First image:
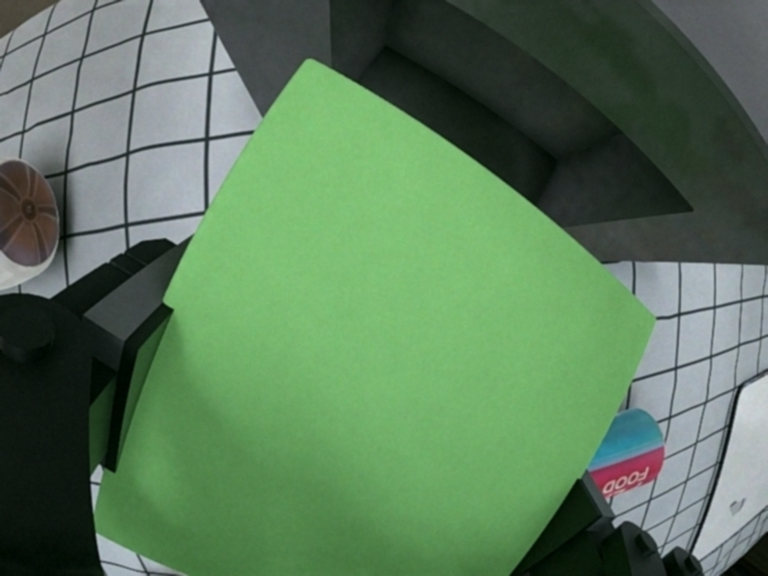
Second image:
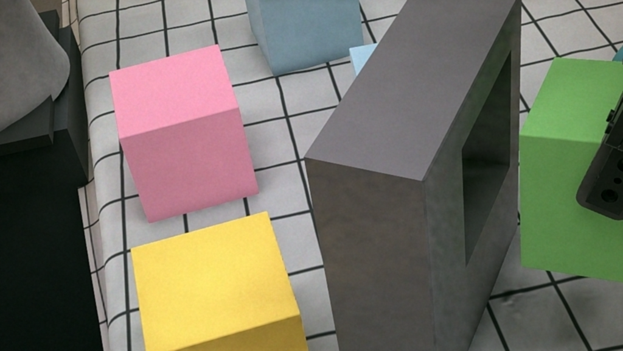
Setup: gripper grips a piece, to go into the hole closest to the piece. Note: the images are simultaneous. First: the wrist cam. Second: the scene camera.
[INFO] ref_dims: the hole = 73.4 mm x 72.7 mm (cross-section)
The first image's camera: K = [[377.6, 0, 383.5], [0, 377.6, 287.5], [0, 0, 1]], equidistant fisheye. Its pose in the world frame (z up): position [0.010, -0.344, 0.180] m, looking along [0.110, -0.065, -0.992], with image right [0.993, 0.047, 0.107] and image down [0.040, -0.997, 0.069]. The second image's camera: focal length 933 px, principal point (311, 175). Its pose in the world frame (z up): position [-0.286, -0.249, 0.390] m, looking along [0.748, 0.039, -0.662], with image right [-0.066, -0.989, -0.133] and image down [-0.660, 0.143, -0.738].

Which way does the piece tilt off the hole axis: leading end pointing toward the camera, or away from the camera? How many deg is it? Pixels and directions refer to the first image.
away, 3°

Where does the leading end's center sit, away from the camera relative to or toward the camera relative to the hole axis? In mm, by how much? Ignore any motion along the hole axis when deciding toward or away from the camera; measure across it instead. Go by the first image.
0.0 mm

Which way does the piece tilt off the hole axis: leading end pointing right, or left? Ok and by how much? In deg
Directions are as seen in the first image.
left, 3°

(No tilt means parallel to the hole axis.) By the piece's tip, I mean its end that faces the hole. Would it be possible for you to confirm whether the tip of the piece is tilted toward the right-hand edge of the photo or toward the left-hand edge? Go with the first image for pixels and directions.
It is tilted toward the left-hand edge.

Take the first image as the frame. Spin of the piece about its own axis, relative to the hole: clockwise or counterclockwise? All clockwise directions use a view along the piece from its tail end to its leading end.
clockwise

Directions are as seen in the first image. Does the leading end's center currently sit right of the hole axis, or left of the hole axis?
right

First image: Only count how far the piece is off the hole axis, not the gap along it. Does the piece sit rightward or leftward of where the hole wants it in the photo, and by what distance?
Rightward, 4.6 mm
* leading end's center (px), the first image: (438, 224)
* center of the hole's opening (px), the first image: (466, 136)
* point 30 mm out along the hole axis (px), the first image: (400, 246)
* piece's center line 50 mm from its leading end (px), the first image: (329, 427)
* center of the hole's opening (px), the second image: (488, 158)
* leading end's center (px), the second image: (537, 160)
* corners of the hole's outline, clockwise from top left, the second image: (511, 48), (510, 166), (465, 268), (461, 149)
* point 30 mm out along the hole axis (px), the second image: (553, 171)
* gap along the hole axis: 21.5 mm
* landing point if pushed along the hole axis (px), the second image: (491, 151)
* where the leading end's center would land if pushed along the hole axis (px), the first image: (484, 147)

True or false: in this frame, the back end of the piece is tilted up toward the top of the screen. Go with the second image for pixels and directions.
True

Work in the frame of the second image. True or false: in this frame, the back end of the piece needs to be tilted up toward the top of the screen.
False
